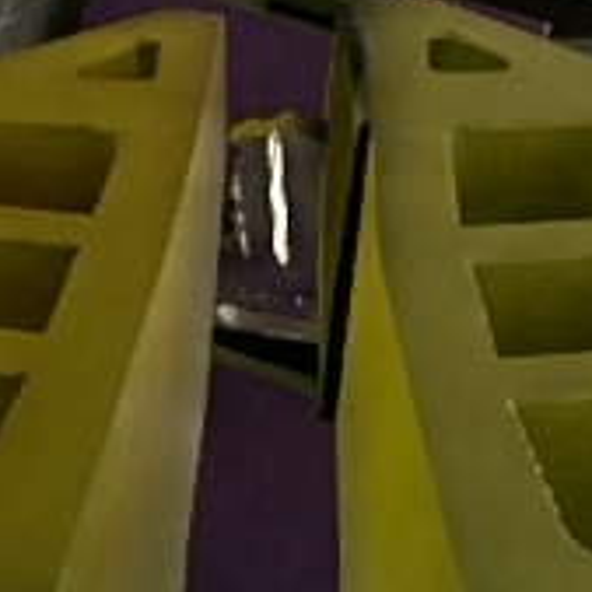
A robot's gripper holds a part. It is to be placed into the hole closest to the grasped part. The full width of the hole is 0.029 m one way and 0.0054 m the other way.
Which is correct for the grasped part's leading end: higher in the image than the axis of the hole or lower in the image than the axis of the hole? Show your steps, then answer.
Leading end at (291, 331), hole at (242, 340)
Gap along the axis ≈ 12.5 mm
Pushed straight in, it lands at (303, 331)
Its miss has a component of 8.8 px toward the top of the picture
Scale that way ≈ 8.76 px/mm
Offset = 8.8 / 8.76 = 1.0 mm
So: higher
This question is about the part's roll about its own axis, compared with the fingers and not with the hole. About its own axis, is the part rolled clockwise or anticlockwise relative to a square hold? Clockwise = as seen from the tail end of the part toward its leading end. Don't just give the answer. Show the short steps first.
Across its leading end, its midline runs from (194, 315) to (389, 345)
Square in the fingers, that would run from (192, 328) to (390, 331)
So it's rolled about 9° clockwise
So: clockwise
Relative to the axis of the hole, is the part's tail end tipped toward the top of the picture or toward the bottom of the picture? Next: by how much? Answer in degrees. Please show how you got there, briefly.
Leading end at (291, 331)
50 mm back along its center line: (285, 127)
If it were straight, that would be at (214, 330)
The difference has a component of 204.9 px toward the top of the picture
At about 14.2 px/mm, that's 204.9 / 14.2 = 14.4 mm
Its tail end leans asin(14.4 / 50) = 17° that way, so its leading end points toward the bottom of the picture
So: up, 17°
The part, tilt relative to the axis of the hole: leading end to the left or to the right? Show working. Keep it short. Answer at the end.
Leading end at (291, 331)
50 mm back along its center line: (285, 127)
If it were straight, that would be at (214, 330)
The difference has a component of 65.6 px to the right
At about 14.59 px/mm, that's 65.6 / 14.59 = 4.5 mm
Its tail end leans asin(4.5 / 50) = 5° that way, so its leading end points to the left
So: left
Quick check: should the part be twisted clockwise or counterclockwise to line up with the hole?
clockwise
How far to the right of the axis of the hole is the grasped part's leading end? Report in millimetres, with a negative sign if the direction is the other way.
6.6
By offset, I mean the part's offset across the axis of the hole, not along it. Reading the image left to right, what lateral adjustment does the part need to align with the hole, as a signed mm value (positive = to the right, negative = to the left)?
-6.6 mm
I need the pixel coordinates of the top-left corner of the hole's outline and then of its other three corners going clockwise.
(130, 273), (375, 360), (359, 405), (113, 316)
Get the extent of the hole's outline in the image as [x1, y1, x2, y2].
[113, 273, 375, 405]
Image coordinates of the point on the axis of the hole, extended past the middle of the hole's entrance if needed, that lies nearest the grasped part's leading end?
(225, 340)
